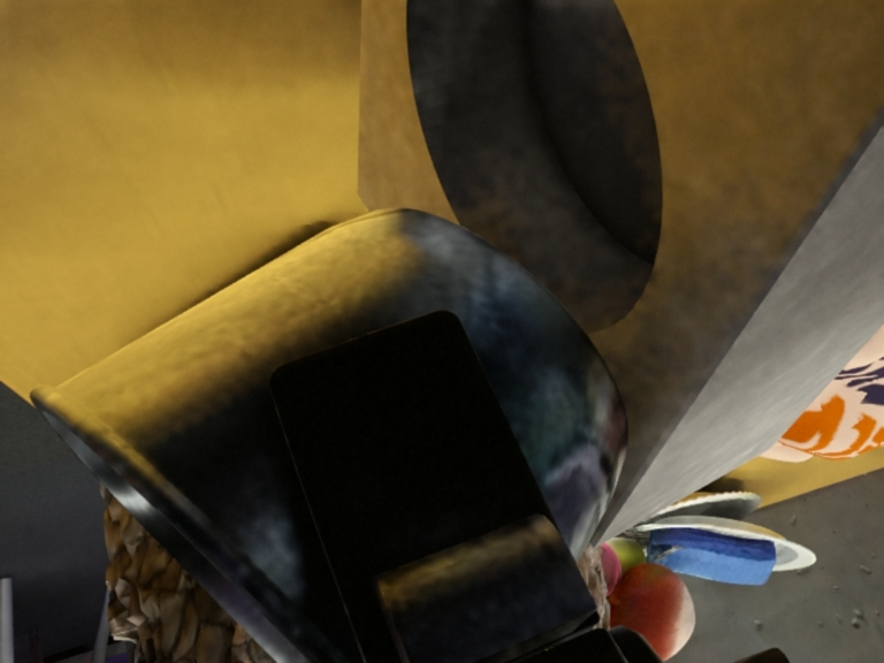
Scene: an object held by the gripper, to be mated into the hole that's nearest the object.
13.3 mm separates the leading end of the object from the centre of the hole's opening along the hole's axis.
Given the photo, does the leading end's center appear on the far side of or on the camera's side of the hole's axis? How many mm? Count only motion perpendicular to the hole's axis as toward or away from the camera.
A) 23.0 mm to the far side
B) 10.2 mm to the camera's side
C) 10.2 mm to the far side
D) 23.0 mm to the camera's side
C
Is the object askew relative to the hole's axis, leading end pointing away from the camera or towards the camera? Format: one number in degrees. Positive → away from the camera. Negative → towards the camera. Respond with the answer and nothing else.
6
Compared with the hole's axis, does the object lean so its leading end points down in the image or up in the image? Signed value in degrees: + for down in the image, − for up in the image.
-19
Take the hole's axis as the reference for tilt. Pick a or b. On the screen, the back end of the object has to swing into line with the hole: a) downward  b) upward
b
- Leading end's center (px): (487, 343)
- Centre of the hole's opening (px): (513, 127)
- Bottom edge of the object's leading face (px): (588, 468)
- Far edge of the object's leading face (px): (419, 361)
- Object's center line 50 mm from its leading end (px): (264, 573)
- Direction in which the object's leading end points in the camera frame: [0.65, -0.65, 0.39]
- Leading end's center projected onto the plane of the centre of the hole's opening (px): (553, 314)
